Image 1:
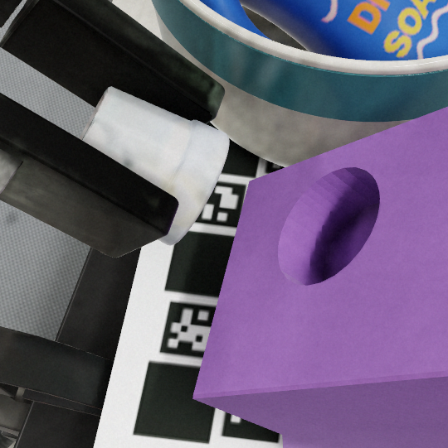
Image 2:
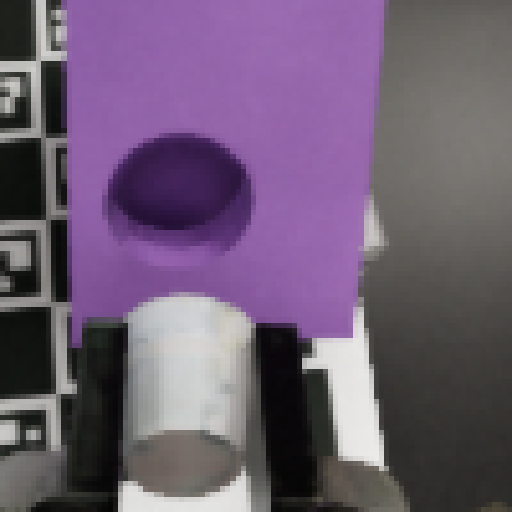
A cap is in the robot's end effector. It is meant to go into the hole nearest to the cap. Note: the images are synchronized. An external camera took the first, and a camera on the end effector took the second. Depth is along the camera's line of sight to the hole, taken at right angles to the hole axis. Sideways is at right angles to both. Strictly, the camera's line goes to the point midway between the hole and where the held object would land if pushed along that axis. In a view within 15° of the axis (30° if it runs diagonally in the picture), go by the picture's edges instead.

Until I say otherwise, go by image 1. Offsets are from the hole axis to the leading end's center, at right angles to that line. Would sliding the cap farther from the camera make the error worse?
Yes

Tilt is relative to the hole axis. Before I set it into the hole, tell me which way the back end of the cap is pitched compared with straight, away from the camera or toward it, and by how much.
Away from the camera by 15.2°

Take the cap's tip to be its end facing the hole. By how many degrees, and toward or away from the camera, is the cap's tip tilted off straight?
15.2 degrees, toward the camera.

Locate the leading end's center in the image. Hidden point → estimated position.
[199, 190]

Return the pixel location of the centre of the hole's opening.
[326, 224]

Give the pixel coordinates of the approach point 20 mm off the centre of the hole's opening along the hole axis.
[255, 174]

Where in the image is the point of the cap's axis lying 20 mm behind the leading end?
[104, 140]

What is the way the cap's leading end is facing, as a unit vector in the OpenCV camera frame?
[0.81, 0.43, 0.40]

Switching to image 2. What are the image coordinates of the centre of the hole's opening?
[179, 203]

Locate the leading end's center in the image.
[185, 342]

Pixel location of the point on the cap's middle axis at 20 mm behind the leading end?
[184, 443]

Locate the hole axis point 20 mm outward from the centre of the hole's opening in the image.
[187, 260]

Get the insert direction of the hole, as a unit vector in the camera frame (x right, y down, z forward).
[-0.11, -0.40, 0.91]

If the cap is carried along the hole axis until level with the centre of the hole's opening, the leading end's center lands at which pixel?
[177, 275]

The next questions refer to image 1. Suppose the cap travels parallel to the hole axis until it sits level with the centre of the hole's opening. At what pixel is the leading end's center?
[275, 239]

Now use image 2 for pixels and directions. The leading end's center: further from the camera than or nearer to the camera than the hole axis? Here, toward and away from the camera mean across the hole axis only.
further

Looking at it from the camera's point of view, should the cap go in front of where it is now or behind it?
front
